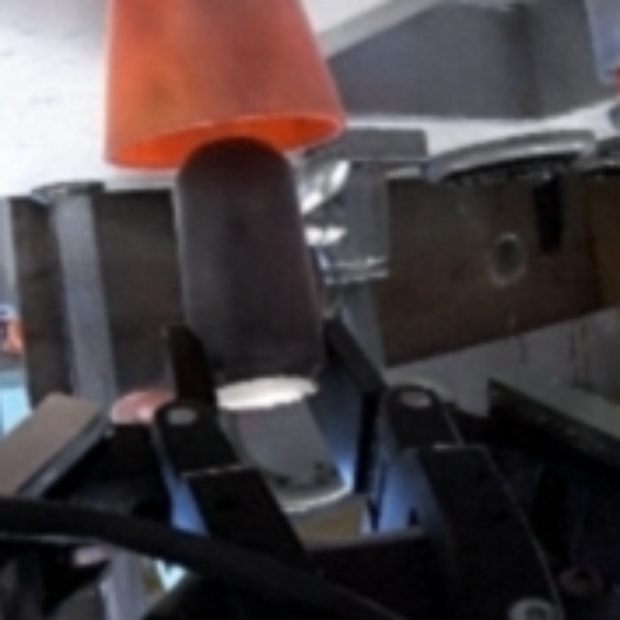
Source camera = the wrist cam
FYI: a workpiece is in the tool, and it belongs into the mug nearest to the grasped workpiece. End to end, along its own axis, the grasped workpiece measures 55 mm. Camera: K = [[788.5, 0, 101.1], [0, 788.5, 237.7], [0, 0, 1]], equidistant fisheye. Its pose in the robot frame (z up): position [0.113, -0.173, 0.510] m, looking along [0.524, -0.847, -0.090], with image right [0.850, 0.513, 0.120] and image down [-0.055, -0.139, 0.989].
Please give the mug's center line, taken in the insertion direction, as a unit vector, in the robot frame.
[0.00, 0.00, -1.00]

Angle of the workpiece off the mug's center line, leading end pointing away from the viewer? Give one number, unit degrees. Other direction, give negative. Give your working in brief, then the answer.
If it were straight, the workpiece would be seen about 81° from end-on
It's seen about 59° from end-on
Its rear end leans 81 - 59 = 22° toward the viewer, so its leading end points away from the viewer
Answer: 22

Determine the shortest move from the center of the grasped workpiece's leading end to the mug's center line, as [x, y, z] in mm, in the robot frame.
[-0.6, -0.2, 0.0]
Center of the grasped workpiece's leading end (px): (231, 165)
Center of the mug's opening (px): (226, 146)
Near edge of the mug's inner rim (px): (222, 122)
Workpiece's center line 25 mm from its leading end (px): (245, 262)
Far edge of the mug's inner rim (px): (228, 164)
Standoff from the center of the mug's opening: 4.6 mm
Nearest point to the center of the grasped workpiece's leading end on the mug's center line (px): (228, 165)
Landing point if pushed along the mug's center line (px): (228, 146)
